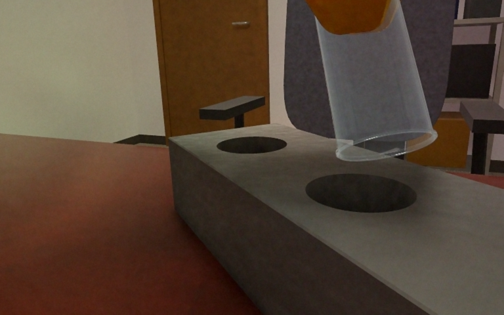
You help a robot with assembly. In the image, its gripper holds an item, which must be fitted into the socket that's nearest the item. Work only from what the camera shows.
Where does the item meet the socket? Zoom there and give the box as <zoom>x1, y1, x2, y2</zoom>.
<zoom>190, 10, 480, 300</zoom>
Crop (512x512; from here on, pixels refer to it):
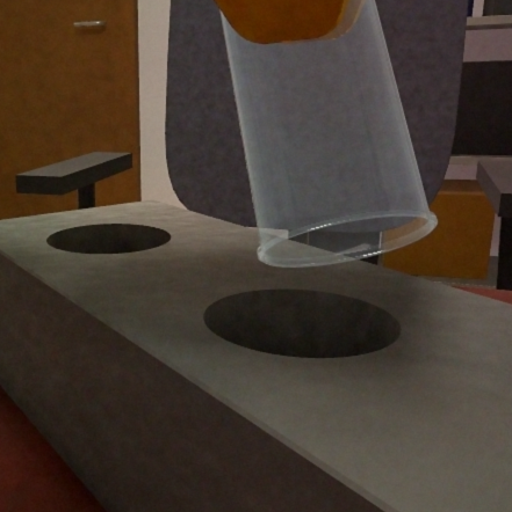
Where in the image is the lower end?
(343,240)
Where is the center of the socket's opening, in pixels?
(298,318)
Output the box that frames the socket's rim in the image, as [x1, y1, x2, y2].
[203, 289, 401, 358]
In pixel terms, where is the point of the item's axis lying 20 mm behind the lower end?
(321,134)
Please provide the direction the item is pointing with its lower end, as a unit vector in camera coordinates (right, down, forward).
[0.27, 0.95, 0.18]
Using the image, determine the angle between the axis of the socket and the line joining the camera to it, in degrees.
69°
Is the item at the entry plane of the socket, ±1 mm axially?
no
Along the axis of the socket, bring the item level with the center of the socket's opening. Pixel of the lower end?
(338,313)
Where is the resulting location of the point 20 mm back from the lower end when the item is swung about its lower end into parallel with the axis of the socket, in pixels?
(351,131)
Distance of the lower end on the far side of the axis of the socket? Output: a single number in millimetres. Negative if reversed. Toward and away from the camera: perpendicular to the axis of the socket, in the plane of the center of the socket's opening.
4.6
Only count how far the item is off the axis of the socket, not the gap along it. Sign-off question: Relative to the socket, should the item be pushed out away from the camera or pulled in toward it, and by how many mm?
In toward the camera, 4.6 mm
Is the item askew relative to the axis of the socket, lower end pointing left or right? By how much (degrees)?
right, 15°
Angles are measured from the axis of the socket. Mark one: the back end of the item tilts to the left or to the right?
left
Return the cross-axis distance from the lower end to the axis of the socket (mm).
8.6 mm
